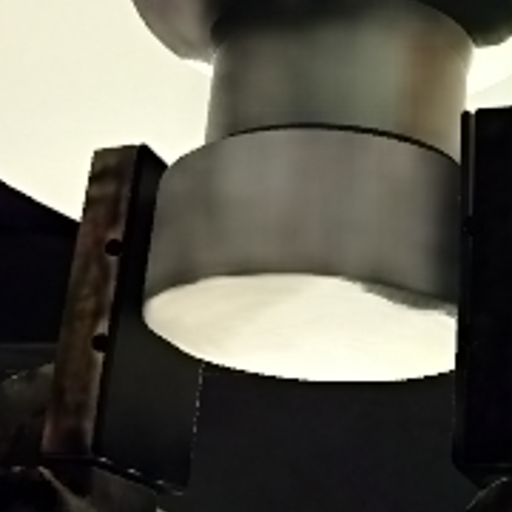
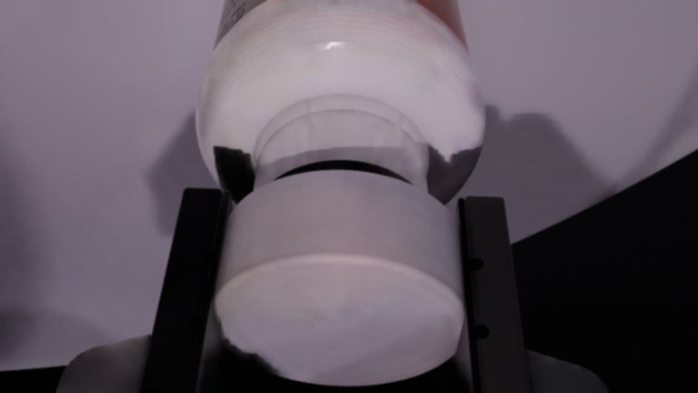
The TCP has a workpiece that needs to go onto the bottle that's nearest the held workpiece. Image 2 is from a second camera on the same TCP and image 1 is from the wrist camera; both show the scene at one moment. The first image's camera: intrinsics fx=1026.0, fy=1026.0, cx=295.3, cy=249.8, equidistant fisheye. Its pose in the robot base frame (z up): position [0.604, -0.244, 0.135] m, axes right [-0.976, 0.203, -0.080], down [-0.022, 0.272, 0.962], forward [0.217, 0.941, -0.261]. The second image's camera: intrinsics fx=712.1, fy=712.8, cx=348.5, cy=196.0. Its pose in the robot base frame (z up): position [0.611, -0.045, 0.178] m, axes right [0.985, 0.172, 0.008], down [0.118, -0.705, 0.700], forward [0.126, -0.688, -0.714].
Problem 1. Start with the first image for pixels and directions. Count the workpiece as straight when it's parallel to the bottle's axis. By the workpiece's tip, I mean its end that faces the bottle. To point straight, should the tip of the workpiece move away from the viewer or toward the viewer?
toward

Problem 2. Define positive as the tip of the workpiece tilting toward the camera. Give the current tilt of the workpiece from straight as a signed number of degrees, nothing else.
-6

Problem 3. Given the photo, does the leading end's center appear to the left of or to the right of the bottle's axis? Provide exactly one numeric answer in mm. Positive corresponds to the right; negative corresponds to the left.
-0.4
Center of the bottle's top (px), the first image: (332, 173)
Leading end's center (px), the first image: (326, 210)
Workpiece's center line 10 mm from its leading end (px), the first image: (320, 291)
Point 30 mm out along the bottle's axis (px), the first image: (313, 430)
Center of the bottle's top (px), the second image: (340, 228)
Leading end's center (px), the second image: (343, 248)
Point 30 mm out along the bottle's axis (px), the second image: (340, 385)
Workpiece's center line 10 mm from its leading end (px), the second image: (340, 301)
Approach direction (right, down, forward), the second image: [-0.01, -0.70, 0.71]
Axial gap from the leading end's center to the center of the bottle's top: 4.5 mm
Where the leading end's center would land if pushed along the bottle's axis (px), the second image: (343, 228)
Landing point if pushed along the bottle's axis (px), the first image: (329, 173)

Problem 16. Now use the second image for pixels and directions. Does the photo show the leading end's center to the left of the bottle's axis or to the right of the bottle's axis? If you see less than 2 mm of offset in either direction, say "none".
none
